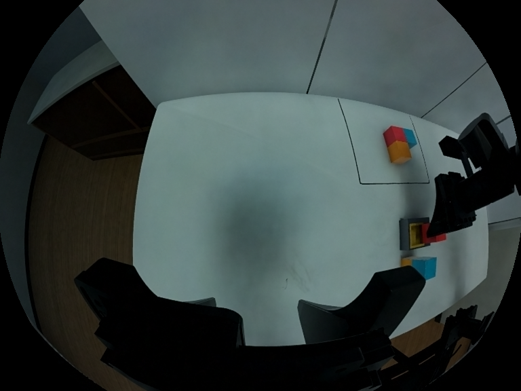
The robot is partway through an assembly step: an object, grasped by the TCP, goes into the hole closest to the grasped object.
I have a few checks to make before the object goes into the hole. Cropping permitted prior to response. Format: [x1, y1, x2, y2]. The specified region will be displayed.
[360, 190, 460, 290]
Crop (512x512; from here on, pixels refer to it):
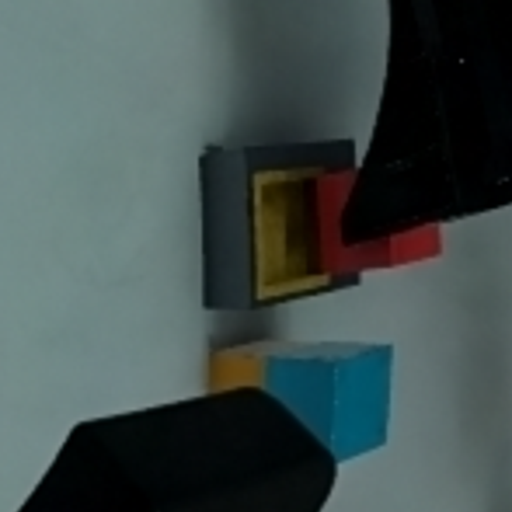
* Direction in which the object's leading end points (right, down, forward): [0.02, 0.26, 0.96]
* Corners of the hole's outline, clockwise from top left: (260, 184), (319, 177), (322, 274), (263, 286)
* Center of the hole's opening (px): (293, 230)

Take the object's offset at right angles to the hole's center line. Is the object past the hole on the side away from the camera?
Yes
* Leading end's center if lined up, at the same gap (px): (318, 228)
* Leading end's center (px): (346, 221)
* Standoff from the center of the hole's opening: 0.015 m
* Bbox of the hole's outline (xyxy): [260, 177, 322, 286]
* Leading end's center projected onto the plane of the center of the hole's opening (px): (322, 223)

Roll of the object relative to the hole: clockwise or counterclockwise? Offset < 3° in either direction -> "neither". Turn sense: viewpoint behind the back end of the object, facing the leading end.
neither
